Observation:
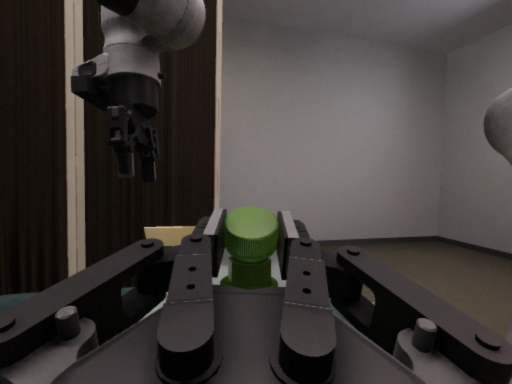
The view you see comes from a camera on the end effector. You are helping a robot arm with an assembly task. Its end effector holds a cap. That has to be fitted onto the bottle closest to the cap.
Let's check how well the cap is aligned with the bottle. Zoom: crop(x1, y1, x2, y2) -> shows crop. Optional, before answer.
crop(200, 190, 300, 290)
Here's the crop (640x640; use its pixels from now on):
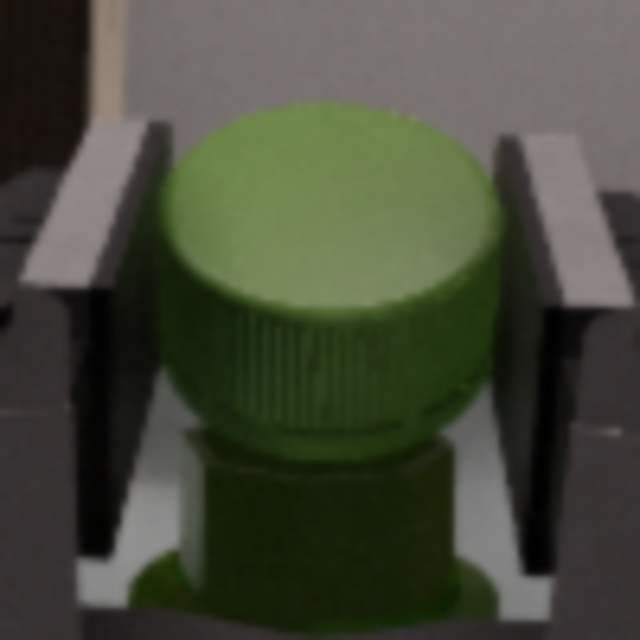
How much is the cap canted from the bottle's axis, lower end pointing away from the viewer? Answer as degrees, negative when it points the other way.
+30.6
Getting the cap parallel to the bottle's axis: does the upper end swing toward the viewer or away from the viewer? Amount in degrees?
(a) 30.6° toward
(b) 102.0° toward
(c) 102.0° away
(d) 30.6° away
d
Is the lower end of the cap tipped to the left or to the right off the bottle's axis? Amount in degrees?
Left, 0.3°
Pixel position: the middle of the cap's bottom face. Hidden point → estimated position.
(326, 334)
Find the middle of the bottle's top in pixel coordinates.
(318, 439)
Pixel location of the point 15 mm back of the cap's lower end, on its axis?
(330, 206)
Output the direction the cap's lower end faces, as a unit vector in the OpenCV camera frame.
[-0.03, 0.83, 0.55]
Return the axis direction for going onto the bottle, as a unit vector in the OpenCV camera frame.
[-0.02, 1.00, 0.05]
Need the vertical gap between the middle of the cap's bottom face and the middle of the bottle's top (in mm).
9.6 mm
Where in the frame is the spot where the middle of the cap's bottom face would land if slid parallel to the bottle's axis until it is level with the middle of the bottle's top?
(324, 439)
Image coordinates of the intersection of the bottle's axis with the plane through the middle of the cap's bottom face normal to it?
(320, 334)
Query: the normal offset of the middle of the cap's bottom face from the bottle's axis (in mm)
0.6 mm
